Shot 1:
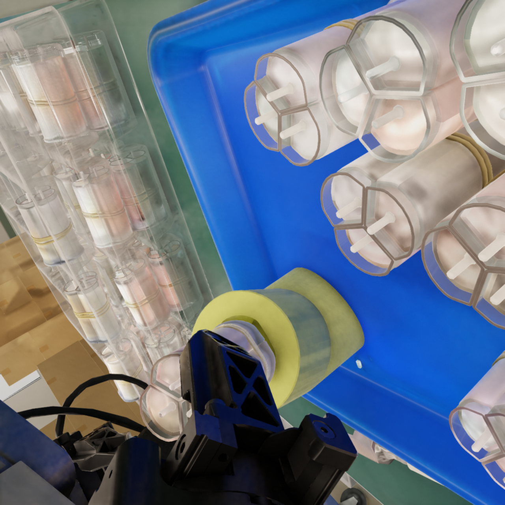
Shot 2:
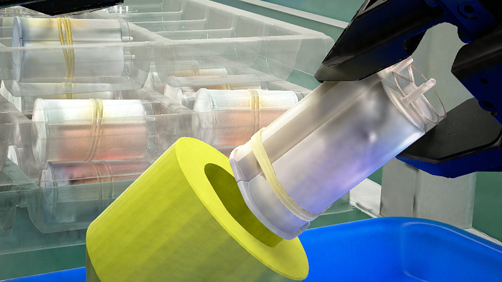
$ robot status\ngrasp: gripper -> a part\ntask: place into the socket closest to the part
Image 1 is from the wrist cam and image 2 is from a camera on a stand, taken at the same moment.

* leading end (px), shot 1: [238, 358]
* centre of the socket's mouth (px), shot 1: [241, 353]
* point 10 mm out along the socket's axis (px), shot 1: [231, 356]
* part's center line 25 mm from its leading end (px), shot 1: [218, 372]
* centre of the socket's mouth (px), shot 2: [244, 205]
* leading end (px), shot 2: [268, 193]
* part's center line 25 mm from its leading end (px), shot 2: [322, 152]
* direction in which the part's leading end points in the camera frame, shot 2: [-0.71, 0.57, 0.40]
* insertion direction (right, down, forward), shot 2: [-0.71, 0.67, 0.23]
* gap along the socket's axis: 10 mm
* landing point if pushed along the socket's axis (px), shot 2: [247, 212]
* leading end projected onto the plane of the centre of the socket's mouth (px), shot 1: [247, 355]

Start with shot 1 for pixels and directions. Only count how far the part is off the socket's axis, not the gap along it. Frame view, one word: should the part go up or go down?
up

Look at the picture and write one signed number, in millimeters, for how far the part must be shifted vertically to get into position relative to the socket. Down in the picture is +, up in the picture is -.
-2 mm

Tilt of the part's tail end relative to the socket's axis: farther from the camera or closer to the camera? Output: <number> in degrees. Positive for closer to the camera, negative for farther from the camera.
+8

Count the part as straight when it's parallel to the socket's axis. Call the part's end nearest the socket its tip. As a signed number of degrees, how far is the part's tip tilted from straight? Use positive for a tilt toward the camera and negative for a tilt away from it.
-8°

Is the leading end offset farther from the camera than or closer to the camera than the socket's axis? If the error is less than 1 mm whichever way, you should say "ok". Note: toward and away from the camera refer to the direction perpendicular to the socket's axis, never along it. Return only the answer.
closer

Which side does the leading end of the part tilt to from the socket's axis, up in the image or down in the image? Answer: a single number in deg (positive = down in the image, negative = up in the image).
-8

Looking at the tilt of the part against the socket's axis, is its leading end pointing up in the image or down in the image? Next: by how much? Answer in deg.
8° up

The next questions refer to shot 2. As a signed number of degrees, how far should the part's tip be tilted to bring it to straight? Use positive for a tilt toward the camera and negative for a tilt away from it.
+10°

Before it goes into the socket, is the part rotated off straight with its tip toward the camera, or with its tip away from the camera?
It's rotated with its tip away from the camera.
